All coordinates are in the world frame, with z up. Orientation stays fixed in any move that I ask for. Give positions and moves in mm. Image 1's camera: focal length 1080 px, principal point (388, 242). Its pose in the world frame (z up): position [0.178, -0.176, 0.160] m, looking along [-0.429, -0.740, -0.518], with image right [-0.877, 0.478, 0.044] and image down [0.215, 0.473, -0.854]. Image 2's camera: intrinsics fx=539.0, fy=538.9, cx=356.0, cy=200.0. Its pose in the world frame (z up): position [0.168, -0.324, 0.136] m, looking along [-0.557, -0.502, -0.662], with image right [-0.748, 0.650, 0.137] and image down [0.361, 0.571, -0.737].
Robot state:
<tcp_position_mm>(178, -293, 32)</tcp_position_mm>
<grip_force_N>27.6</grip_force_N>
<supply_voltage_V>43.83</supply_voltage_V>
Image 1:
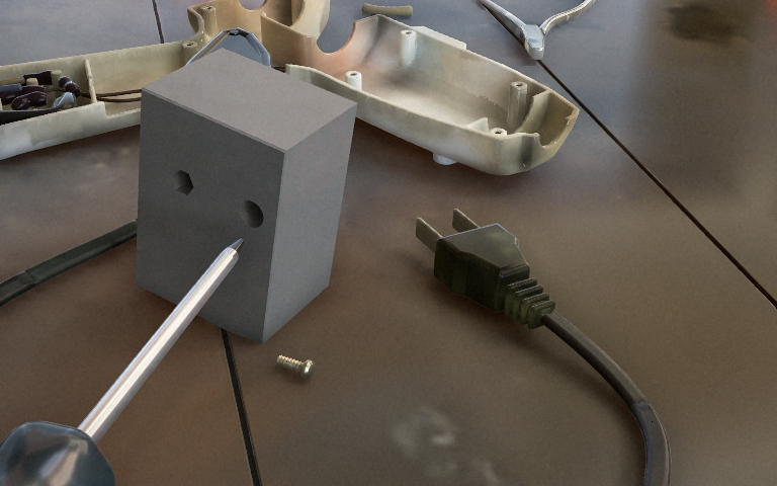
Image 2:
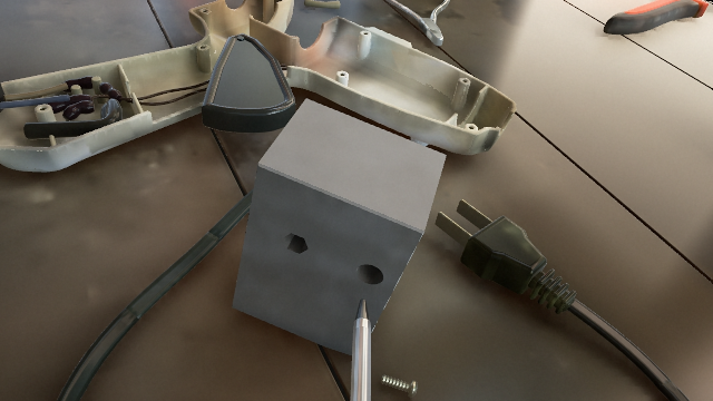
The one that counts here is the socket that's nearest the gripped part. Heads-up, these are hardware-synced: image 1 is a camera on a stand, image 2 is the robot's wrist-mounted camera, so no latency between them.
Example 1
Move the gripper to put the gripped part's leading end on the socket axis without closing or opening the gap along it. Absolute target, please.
(178, -293, 37)
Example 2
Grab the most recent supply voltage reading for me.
43.83 V
